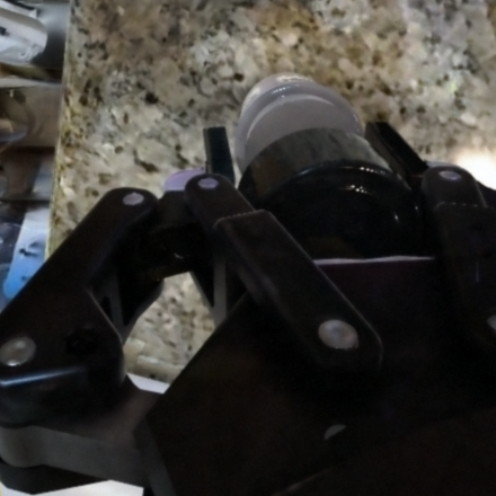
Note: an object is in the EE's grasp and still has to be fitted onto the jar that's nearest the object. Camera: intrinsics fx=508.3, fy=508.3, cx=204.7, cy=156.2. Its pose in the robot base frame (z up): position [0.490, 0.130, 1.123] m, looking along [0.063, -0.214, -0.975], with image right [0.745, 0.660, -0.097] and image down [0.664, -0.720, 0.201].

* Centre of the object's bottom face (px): (313, 201)
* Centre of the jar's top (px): (304, 158)
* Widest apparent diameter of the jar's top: 121 px
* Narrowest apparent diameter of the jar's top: 115 px
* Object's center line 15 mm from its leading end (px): (327, 230)
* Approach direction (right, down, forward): [0.10, -0.20, 0.97]
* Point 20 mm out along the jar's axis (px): (310, 172)
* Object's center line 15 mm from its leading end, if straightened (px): (320, 218)
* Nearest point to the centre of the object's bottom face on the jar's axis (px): (312, 176)
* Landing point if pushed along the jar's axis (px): (305, 180)
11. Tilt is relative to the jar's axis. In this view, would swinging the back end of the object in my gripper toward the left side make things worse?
No
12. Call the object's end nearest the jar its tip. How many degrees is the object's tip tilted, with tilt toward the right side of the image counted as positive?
-8°
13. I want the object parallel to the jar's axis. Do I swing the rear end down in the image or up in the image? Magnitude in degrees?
Up, 13°
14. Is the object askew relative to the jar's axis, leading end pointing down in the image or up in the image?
Up
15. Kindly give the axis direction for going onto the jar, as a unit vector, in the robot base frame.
[0.00, 0.00, -1.00]
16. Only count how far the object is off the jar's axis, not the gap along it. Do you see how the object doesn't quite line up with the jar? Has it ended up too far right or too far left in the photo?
It's ended up too far right.
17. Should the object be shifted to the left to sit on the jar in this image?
Yes
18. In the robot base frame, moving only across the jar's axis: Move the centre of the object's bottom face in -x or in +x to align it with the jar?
-x
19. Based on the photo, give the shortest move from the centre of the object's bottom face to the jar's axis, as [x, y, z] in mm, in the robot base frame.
[-5.4, 5.0, 0.0]
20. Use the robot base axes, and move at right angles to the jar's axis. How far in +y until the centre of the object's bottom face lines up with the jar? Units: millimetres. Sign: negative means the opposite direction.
5.0
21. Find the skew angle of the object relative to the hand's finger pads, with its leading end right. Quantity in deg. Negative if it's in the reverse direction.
-1
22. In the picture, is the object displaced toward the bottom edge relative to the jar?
Yes
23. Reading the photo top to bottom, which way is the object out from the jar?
Toward the bottom
